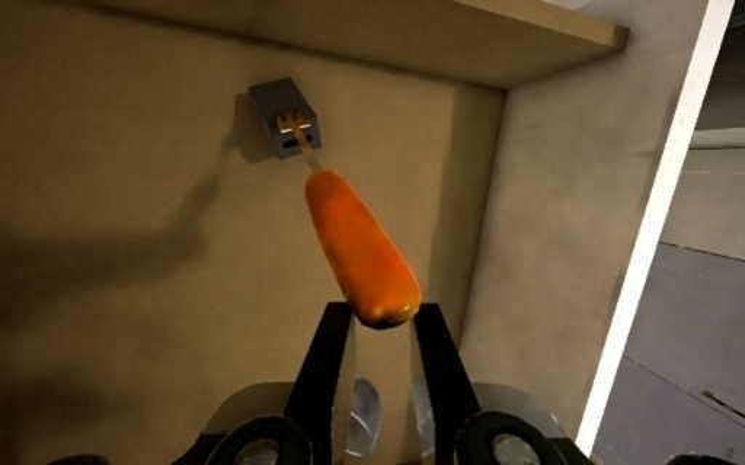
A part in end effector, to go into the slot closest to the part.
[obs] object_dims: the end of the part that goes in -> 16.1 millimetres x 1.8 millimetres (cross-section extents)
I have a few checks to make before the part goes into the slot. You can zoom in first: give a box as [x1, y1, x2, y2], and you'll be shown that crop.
[210, 20, 390, 200]
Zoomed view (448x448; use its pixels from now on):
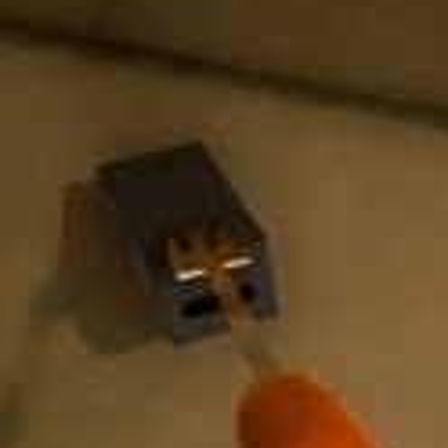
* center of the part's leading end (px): (191, 226)
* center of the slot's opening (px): (219, 301)
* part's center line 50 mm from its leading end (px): (238, 309)
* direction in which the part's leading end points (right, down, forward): [-0.38, -0.60, 0.70]
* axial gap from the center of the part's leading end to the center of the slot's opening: 1.0 mm
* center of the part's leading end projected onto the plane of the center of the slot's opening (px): (190, 224)
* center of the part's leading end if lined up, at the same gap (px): (220, 303)

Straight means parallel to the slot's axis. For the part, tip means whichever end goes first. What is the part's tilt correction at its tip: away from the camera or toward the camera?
The tip needs 14° toward the camera.

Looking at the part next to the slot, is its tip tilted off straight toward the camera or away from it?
Its tip is tilted off away from the camera.

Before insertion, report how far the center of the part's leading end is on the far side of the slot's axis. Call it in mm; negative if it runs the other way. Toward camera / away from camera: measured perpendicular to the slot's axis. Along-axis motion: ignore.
-22.8
